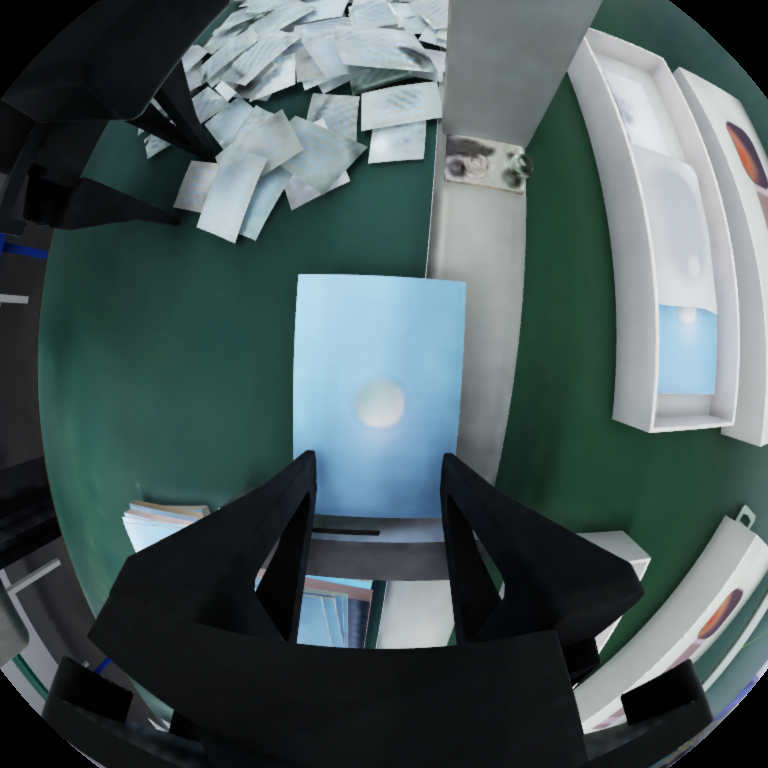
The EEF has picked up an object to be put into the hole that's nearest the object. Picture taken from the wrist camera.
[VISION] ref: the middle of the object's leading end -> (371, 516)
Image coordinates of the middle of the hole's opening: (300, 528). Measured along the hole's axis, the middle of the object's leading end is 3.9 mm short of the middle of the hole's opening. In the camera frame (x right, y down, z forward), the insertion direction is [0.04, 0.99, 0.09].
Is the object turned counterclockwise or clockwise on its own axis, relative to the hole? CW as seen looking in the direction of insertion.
Counterclockwise
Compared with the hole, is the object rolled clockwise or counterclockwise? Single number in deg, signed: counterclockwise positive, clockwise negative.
+7
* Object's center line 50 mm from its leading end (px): (377, 382)
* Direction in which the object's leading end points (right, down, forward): [-0.05, 0.99, 0.10]
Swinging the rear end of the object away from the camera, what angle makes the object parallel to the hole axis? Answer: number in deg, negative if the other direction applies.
+1
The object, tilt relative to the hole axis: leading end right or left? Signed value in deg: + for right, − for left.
-5
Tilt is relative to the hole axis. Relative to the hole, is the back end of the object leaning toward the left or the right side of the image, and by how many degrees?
Toward the right side, 5 degrees
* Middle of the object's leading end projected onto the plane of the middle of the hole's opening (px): (372, 525)
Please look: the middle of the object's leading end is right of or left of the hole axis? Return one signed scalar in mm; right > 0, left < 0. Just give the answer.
+27.0
